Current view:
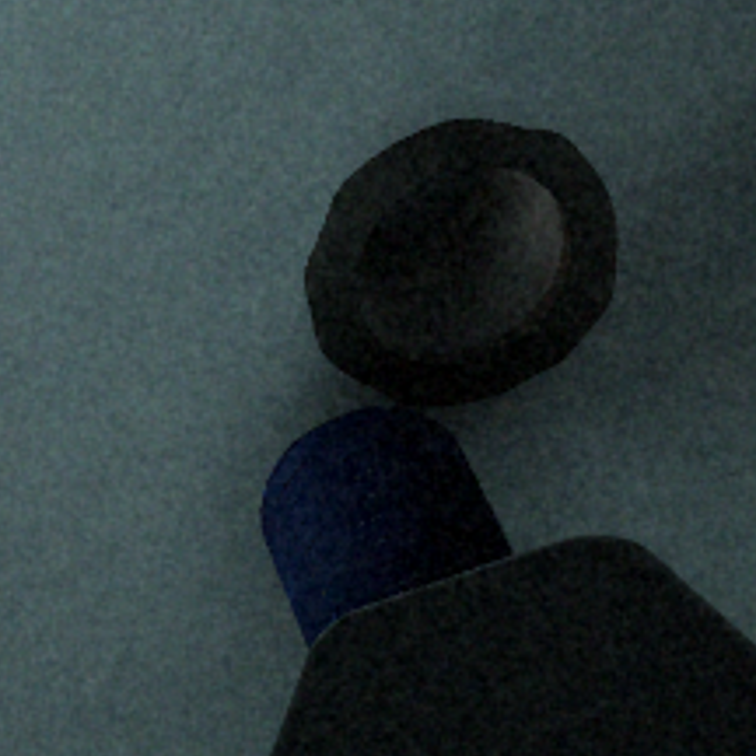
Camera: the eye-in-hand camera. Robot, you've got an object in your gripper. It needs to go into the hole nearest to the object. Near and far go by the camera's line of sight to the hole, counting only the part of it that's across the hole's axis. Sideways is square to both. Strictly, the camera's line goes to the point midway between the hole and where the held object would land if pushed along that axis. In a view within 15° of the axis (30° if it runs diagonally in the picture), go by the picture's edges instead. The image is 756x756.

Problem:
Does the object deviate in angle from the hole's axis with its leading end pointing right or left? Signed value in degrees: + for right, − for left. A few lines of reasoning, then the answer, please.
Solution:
Leading end at (361, 490)
10 mm back along its center line: (428, 645)
If it were straight, that would be at (442, 641)
The difference has a component of 14.2 px left
At about 28.37 px/mm, that's 14.2 / 28.37 = 0.5 mm
Its back end leans asin(0.5 / 10) = 3° that way, so its leading end points right
Answer: 3
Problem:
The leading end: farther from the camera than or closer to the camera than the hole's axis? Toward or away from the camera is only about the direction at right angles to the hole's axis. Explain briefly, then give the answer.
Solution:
Leading end at (361, 490), hole at (464, 267)
Gap along the axis ≈ 5.1 mm
Pushed straight in, it lands at (324, 421)
Its miss has a component of 59.0 px farther from the camera
Scale that way ≈ 20.82 px/mm
Offset = 59.0 / 20.82 = 2.8 mm
Answer: farther
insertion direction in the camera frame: [-0.30, -0.50, 0.81]
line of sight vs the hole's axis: 34°
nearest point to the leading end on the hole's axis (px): (507, 331)
